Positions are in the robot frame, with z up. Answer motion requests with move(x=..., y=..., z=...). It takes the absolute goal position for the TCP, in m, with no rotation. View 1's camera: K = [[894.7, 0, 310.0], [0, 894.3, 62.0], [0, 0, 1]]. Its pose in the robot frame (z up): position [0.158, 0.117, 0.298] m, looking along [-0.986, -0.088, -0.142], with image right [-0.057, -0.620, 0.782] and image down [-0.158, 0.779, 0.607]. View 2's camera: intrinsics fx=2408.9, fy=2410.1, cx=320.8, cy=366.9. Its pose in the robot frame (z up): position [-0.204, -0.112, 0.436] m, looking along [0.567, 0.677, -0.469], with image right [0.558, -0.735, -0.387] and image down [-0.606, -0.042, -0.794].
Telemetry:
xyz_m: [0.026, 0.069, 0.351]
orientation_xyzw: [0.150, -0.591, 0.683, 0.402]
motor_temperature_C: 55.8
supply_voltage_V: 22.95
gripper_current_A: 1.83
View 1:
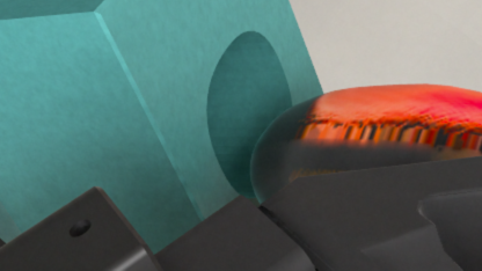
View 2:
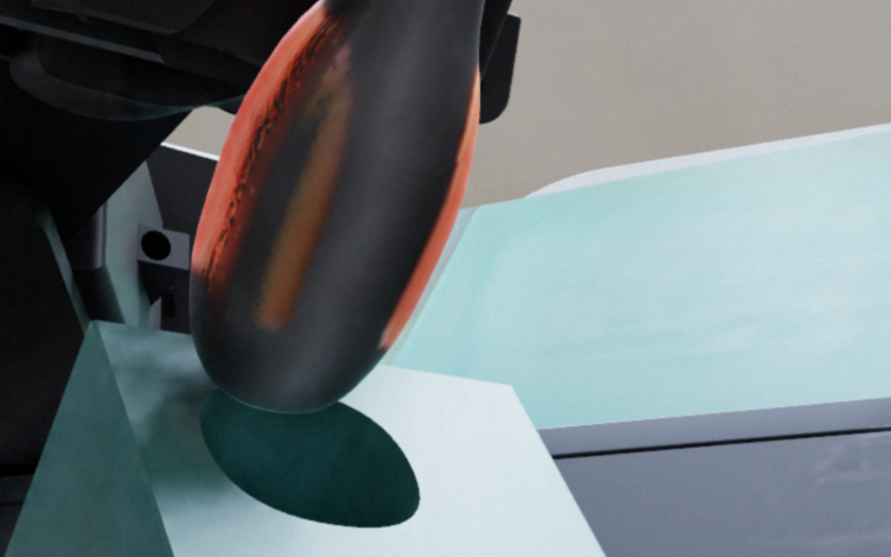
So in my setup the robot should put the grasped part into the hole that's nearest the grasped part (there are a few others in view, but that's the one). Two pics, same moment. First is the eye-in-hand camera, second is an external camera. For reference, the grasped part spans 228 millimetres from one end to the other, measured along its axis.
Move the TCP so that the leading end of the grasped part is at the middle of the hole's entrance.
move(x=0.024, y=0.063, z=0.341)
